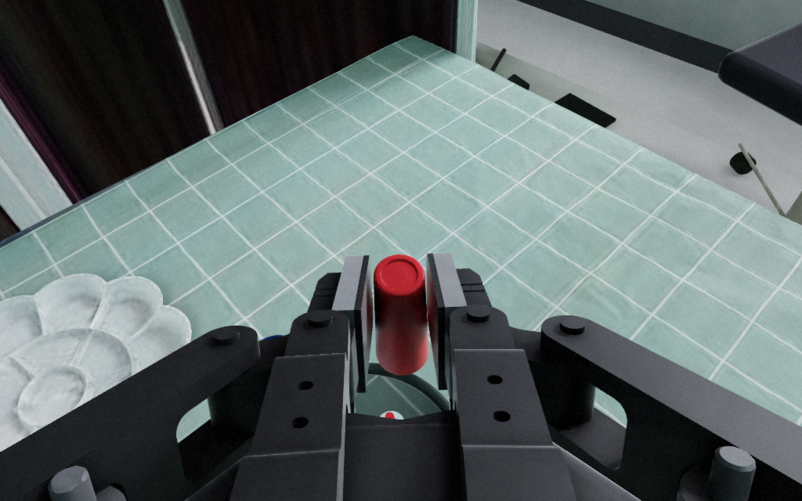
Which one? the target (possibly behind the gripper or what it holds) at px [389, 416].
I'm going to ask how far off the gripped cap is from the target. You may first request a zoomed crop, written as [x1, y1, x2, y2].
[300, 270, 480, 450]
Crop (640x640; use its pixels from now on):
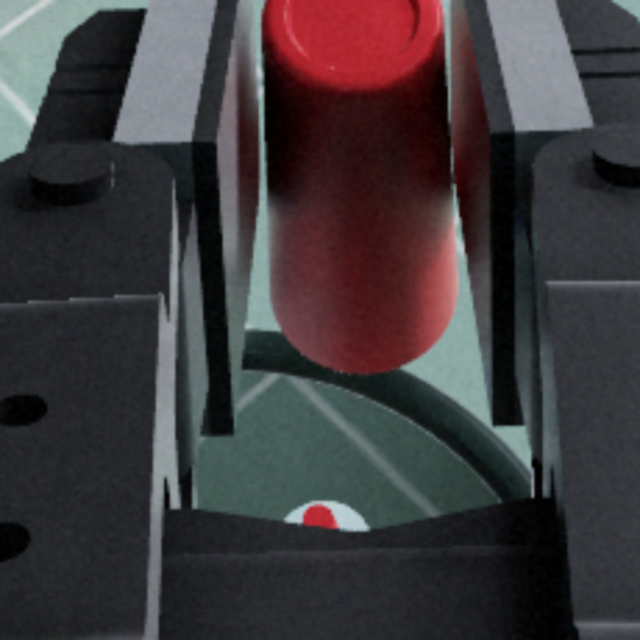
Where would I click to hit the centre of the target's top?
(318, 519)
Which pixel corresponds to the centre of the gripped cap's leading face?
(363, 286)
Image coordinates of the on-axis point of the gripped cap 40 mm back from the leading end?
(353, 45)
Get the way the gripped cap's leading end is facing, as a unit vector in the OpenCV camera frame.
[0.02, 0.60, 0.80]
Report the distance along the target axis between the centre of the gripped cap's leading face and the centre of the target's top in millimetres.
23.9 mm
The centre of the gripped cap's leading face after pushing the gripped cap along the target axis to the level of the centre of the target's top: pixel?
(375, 409)
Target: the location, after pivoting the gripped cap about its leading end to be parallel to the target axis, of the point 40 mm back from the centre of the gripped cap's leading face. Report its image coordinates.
(338, 15)
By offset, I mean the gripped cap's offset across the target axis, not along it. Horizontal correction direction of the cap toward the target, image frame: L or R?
L
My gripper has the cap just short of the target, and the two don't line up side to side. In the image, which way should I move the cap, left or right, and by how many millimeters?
Left, 6.8 mm
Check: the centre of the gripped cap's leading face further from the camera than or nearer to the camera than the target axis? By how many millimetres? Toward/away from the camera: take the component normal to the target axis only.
Further, 10.7 mm
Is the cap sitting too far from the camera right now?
Yes
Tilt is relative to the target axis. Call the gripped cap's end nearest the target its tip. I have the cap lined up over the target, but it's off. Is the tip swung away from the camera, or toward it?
Away from the camera.
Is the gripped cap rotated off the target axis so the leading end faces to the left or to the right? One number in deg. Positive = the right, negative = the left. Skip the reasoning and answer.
-1
